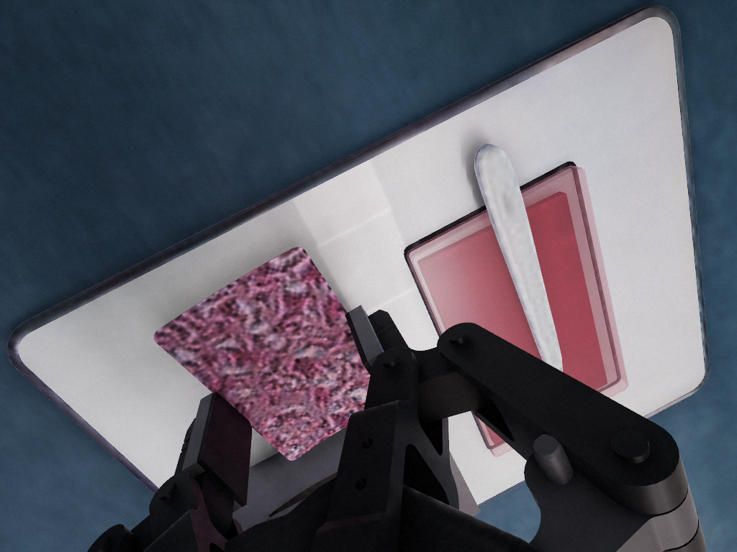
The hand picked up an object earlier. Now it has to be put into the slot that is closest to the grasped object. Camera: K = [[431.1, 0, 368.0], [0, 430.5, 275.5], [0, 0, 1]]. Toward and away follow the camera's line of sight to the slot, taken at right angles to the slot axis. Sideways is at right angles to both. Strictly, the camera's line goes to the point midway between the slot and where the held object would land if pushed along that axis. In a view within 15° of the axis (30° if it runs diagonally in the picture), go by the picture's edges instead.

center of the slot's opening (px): (328, 481)
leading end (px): (347, 427)
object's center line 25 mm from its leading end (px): (318, 395)
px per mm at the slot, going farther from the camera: 1.8
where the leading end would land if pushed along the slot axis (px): (362, 450)
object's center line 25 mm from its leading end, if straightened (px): (320, 387)
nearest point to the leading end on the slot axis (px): (311, 458)
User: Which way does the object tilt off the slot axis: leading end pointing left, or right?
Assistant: right
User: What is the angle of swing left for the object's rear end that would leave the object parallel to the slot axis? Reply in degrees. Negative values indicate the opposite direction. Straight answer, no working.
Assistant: -6
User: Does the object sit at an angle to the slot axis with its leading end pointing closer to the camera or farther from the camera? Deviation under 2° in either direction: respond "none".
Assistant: farther
